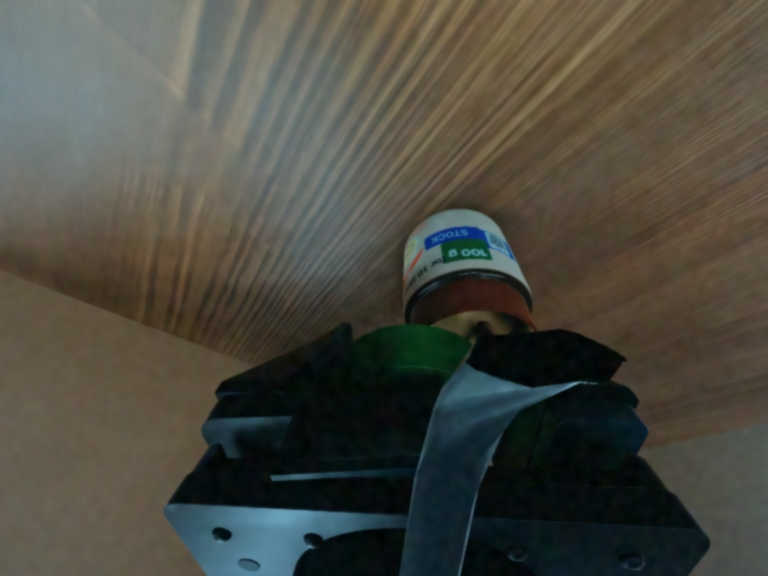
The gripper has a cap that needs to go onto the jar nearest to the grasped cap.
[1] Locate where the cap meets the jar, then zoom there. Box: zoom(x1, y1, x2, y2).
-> zoom(180, 110, 630, 560)
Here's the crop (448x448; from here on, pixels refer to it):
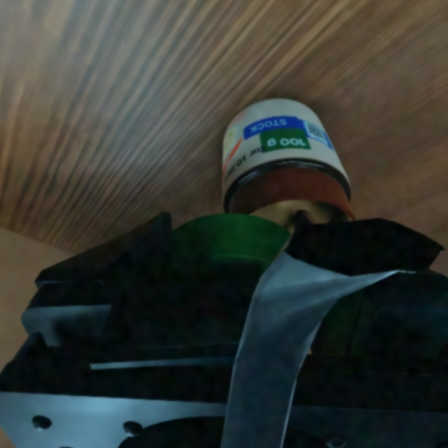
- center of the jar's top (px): (291, 238)
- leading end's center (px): (230, 263)
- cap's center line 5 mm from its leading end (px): (230, 272)
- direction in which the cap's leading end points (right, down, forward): [0.07, -0.62, 0.78]
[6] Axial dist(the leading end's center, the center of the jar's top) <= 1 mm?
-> no
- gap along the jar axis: 10 mm
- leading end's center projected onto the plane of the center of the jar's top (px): (230, 244)
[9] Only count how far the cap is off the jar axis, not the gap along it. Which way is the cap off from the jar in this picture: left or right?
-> left
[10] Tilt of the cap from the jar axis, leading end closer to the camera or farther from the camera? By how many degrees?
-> 5 deg farther
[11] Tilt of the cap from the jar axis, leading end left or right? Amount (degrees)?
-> 0 deg
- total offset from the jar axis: 30 mm
